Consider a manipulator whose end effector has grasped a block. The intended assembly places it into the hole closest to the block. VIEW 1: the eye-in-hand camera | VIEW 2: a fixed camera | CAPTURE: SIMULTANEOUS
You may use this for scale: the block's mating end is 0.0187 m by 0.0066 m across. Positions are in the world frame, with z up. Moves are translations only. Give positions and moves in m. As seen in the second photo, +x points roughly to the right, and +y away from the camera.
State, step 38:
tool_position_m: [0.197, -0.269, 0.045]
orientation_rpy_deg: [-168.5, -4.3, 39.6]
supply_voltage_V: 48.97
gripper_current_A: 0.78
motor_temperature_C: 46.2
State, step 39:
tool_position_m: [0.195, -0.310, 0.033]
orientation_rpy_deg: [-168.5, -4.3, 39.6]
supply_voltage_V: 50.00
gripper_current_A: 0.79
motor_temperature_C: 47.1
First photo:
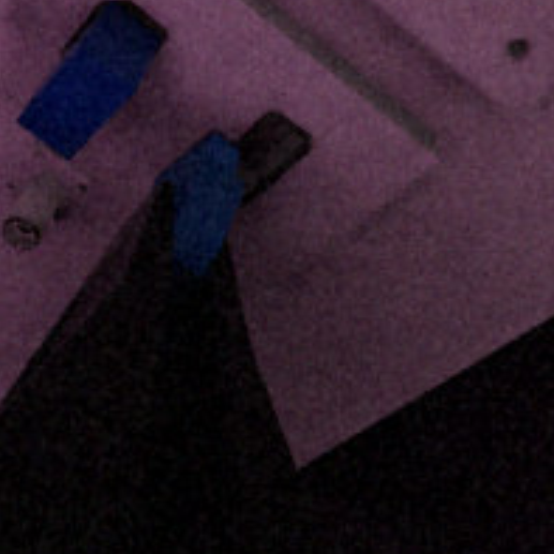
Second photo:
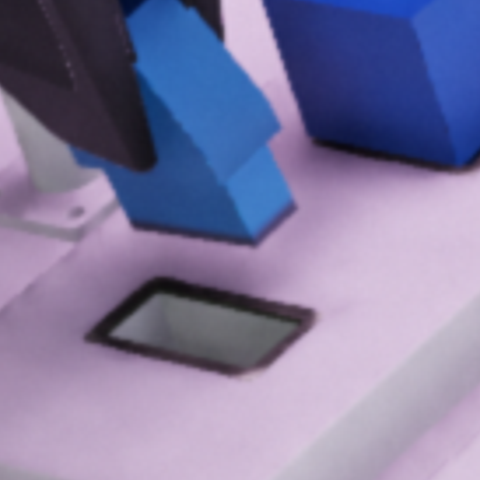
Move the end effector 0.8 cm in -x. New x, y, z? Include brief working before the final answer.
Now at [0.195, -0.310, 0.033]
Move by [-0.008, 0.000, 0.000]
x: 0.195 - 0.008 = 0.187
y: -0.310 + 0.000 = -0.310
z: 0.033 + 0.000 = 0.033
So: [0.187, -0.310, 0.033]
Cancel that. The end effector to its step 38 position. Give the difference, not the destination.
[0.002, 0.041, 0.012]
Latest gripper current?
0.79 A
